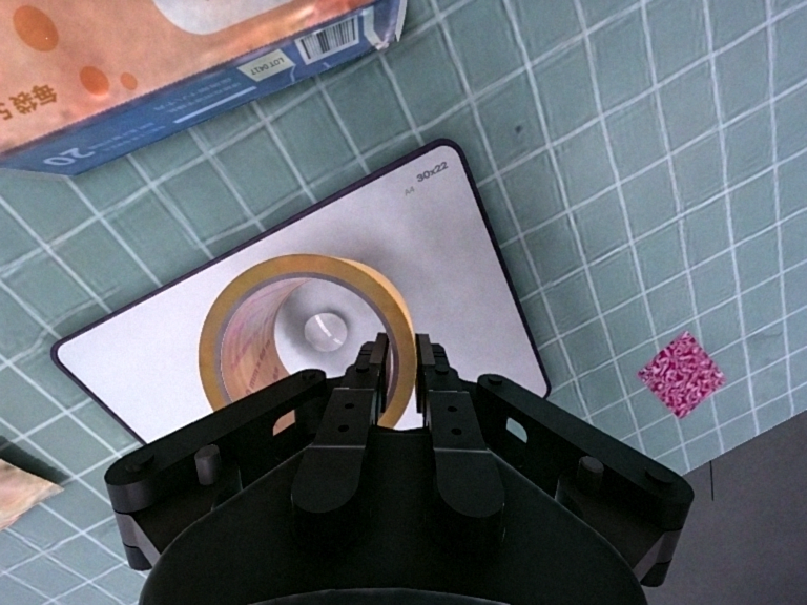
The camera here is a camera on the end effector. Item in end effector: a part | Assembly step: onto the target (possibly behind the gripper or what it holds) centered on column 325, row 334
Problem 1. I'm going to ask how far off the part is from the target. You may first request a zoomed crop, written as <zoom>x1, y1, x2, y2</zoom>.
<zoom>220, 210, 450, 440</zoom>
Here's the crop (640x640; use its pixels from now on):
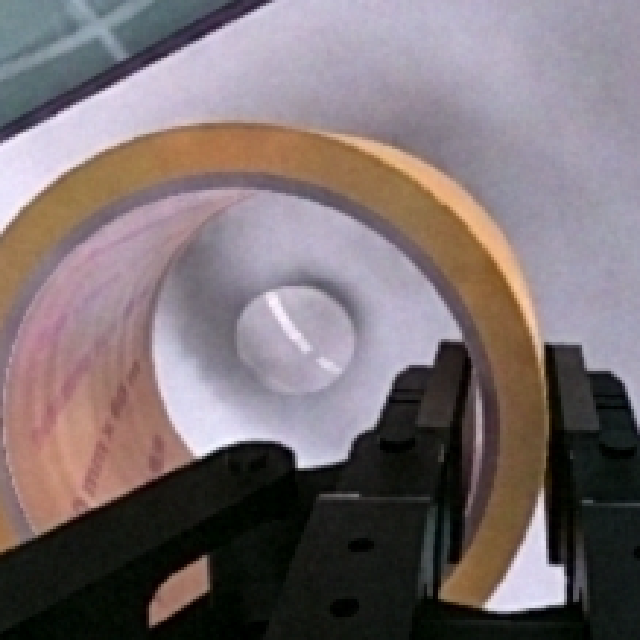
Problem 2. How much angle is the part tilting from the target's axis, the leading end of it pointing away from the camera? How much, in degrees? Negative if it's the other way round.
10
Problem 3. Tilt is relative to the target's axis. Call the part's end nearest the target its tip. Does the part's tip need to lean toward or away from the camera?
It needs to lean toward the camera.
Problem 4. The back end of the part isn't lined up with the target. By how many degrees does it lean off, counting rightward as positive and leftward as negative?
-11°
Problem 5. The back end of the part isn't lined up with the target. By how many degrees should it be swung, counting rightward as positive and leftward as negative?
+11°
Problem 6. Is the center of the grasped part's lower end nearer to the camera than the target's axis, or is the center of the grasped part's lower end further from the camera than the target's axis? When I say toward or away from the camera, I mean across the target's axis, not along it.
nearer
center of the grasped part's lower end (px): (322, 351)
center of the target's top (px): (293, 345)
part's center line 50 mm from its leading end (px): (254, 418)
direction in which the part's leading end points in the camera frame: [0.00, -0.11, 0.99]
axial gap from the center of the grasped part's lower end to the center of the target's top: 20.3 mm
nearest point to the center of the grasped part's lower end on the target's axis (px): (283, 384)
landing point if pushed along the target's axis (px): (328, 316)
